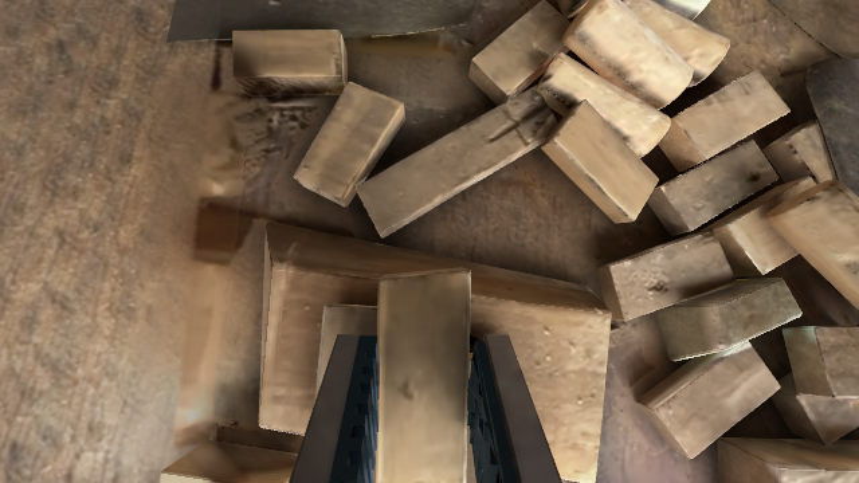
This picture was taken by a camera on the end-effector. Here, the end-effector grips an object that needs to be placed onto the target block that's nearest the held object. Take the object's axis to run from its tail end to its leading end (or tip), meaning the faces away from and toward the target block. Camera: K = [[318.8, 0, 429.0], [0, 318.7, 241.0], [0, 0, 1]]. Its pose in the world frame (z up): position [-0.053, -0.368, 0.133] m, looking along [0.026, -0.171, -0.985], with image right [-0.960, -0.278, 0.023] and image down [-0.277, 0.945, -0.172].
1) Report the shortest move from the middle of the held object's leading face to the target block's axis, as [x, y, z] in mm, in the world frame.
[16.4, 11.8, 0.0]

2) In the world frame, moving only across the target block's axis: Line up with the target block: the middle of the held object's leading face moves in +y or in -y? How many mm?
+y, 12 mm

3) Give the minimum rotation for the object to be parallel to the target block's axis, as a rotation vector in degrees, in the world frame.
[8, 3, 0]

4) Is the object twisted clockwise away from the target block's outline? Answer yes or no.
No

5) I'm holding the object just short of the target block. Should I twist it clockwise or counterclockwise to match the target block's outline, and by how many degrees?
Clockwise, 2 degrees.

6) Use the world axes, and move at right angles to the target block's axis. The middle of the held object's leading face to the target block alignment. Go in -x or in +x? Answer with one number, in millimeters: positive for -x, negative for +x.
-16

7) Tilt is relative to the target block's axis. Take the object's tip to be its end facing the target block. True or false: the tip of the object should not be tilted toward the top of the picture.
True

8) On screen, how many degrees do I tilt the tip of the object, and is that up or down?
9°, down

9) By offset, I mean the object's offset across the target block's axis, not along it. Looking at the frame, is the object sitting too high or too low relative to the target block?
Too high

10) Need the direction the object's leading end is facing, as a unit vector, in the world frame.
[0.06, -0.14, -0.99]
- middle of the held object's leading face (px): (421, 361)
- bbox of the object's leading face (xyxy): [380, 268, 463, 458]
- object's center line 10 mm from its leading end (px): (422, 376)
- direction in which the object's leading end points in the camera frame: [-0.04, 0.02, 1.00]
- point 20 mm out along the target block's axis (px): (339, 404)
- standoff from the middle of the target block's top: 6 mm
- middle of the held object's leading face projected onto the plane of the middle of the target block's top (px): (421, 357)
